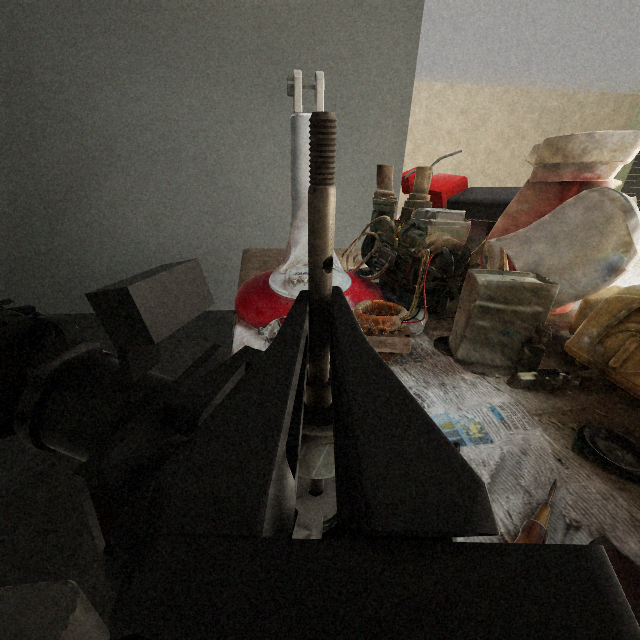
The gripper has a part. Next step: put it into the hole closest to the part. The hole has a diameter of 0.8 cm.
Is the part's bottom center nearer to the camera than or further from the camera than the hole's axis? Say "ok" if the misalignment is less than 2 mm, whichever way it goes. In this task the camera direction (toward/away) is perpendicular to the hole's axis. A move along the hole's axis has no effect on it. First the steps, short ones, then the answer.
Bottom at (316, 485), hole at (315, 489)
Gap along the axis ≈ 4.5 mm
Pushed straight in, it lands at (316, 490)
Its miss has a component of 1.0 px nearer to the camera
Scale that way ≈ 1.71 px/mm
Offset = 1.0 / 1.71 = 0.6 mm
So: ok
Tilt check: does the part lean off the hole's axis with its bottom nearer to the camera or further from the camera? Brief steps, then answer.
If it were straight, the part would be seen about 34° from end-on
It's seen about 30° from end-on
Its back end leans 34 - 30 = 4° nearer to the camera, so its bottom points further from the camera
So: further
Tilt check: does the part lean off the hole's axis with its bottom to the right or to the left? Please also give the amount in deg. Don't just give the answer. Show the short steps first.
Bottom at (316, 485)
50 mm back along its center line: (317, 422)
If it were straight, that would be at (318, 417)
The difference has a component of 0.4 px to the left
At about 2.11 px/mm, that's 0.4 / 2.11 = 0.2 mm
Its back end leans asin(0.2 / 50) = 0° that way
So: 0 degrees
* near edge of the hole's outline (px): (315, 496)
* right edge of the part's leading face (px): (323, 485)
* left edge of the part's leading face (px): (309, 485)
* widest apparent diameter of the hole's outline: 15 px
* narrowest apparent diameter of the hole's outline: 14 px
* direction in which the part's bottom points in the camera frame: [-0.02, 0.87, 0.50]
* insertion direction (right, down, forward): [-0.02, 0.90, 0.44]
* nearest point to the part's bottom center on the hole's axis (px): (316, 484)
